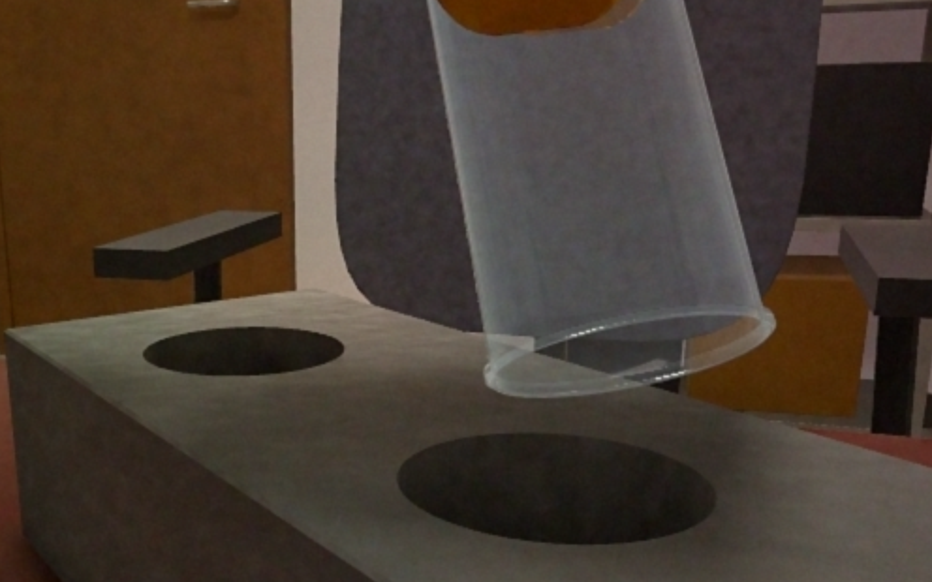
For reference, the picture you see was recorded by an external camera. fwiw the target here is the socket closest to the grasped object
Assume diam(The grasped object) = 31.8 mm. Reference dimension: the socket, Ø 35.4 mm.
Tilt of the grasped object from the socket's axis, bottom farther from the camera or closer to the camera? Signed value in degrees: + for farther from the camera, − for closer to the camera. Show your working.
If it were straight, the grasped object would be seen about 76° from end-on
It's seen about 77° from end-on
Its top leans 77 - 76 = 1° farther from the camera, so its bottom points closer to the camera
=> -1
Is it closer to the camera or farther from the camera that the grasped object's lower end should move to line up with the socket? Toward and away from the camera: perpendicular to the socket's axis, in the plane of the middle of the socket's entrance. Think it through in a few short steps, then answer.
Bottom at (624, 354), socket at (550, 481)
Gap along the axis ≈ 14.4 mm
Pushed straight in, it lands at (616, 472)
Its miss has a component of 13.7 px farther from the camera
Scale that way ≈ 2.96 px/mm
Offset = 13.7 / 2.96 = 4.6 mm
=> closer
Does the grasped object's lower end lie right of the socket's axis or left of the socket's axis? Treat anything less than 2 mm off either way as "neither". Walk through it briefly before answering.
Bottom at (624, 354), socket at (550, 481)
Gap along the axis ≈ 14.4 mm
Pushed straight in, it lands at (616, 472)
Its miss has a component of 64.6 px right
Scale that way ≈ 8.96 px/mm
Offset = 64.6 / 8.96 = 7.2 mm
=> right
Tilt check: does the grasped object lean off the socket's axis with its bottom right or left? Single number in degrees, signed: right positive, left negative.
+15
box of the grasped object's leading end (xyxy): [484, 313, 777, 399]
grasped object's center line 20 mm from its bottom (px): (587, 182)
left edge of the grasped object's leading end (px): (485, 380)
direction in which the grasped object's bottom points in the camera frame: [0.27, 0.95, 0.18]
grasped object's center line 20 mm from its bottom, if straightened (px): (636, 176)
